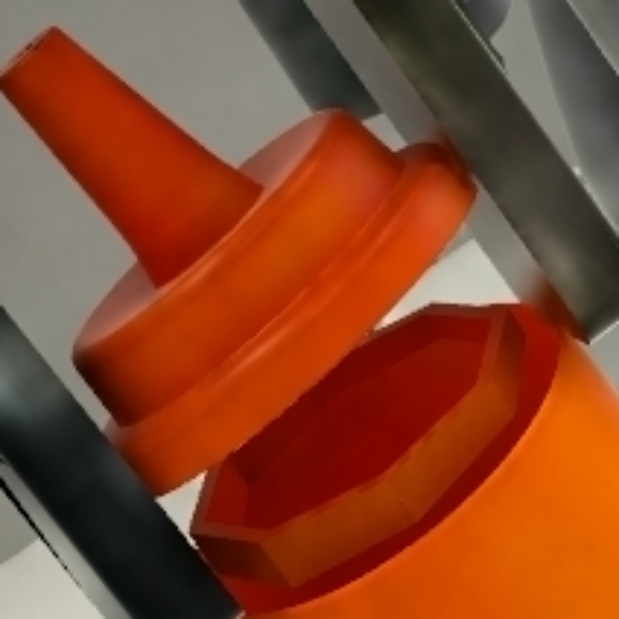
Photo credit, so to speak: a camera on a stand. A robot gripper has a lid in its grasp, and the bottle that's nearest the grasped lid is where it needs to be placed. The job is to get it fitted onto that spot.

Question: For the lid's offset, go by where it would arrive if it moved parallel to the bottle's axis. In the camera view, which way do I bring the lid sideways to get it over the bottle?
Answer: To the left
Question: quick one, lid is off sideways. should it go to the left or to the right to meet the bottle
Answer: to the left
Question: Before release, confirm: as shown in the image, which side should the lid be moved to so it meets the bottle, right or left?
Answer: Left
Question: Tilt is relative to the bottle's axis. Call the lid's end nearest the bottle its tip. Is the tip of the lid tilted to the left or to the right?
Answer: The tip is tilted to the right.
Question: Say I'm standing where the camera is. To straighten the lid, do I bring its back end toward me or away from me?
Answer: Toward
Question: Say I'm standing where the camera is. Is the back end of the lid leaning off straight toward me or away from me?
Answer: Away
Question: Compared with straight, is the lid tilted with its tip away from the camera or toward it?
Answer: It's tilted with its tip toward the camera.
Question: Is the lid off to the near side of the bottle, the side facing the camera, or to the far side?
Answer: near
